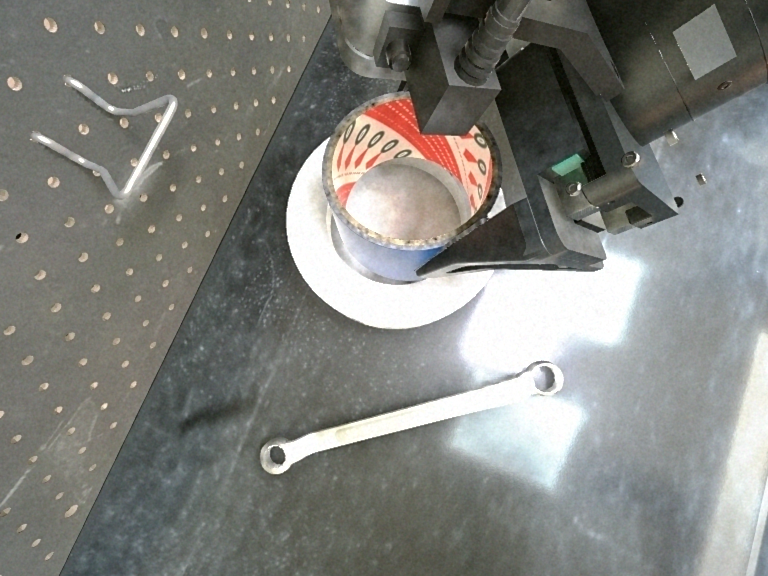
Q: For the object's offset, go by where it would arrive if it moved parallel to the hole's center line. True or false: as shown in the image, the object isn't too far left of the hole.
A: True
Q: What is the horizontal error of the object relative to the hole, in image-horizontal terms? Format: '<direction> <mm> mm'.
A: right 6.6 mm
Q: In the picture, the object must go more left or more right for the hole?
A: More left
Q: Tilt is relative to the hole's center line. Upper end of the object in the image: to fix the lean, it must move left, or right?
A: right
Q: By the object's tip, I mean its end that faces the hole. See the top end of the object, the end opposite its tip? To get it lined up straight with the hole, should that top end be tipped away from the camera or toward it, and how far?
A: Toward the camera, 6 degrees.
